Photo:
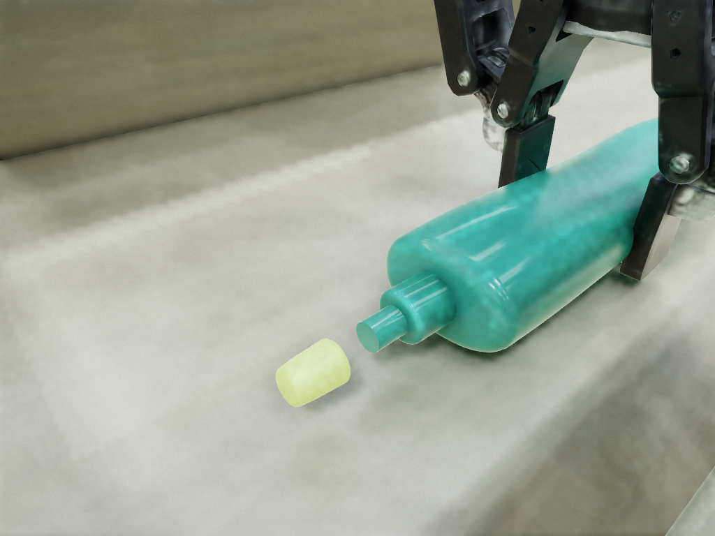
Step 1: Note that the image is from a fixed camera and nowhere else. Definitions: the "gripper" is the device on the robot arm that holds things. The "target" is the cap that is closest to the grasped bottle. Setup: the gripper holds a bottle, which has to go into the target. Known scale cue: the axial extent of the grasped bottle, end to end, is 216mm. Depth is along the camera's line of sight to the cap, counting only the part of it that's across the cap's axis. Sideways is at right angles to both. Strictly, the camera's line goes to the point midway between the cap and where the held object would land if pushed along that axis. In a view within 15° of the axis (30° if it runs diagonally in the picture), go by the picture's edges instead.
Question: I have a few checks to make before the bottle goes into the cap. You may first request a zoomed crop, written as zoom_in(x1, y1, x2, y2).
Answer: zoom_in(320, 240, 470, 390)
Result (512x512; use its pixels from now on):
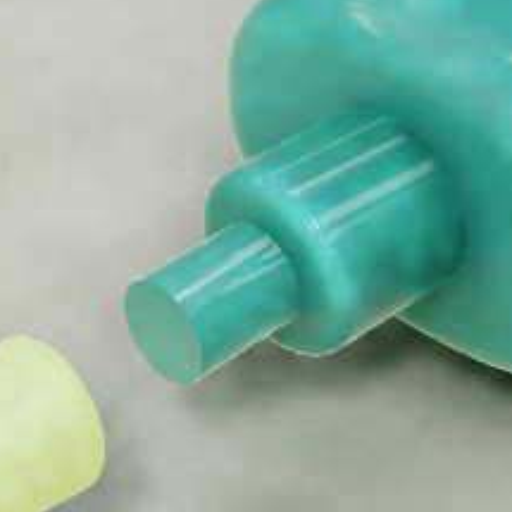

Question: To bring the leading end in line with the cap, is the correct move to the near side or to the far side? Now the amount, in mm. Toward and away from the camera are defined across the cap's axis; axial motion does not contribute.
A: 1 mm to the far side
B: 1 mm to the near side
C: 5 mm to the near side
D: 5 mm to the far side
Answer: A

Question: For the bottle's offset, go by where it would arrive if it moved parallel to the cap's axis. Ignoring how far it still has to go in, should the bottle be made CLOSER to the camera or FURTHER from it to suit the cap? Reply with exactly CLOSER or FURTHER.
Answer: FURTHER

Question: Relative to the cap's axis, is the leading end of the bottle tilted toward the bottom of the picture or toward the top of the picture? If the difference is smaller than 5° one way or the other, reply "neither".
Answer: neither
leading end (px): (162, 332)
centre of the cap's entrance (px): (56, 407)
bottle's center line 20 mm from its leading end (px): (347, 220)
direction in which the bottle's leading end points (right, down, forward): [-0.75, 0.37, -0.54]
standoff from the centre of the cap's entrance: 10 mm
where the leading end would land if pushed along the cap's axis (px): (59, 391)
